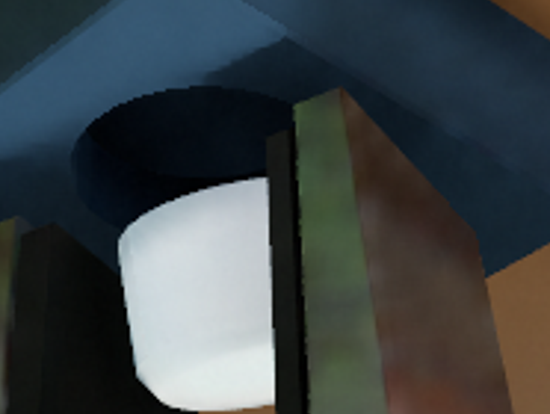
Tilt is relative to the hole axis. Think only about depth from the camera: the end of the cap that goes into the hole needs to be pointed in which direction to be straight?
Away from the camera
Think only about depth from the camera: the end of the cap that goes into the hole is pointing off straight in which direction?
Toward the camera
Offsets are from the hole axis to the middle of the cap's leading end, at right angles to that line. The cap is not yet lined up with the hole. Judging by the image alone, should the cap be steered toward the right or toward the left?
Toward the left
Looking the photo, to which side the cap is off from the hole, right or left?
Right
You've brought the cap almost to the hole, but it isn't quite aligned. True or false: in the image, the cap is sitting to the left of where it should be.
False
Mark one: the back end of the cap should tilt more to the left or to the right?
left
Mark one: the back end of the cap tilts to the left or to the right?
right
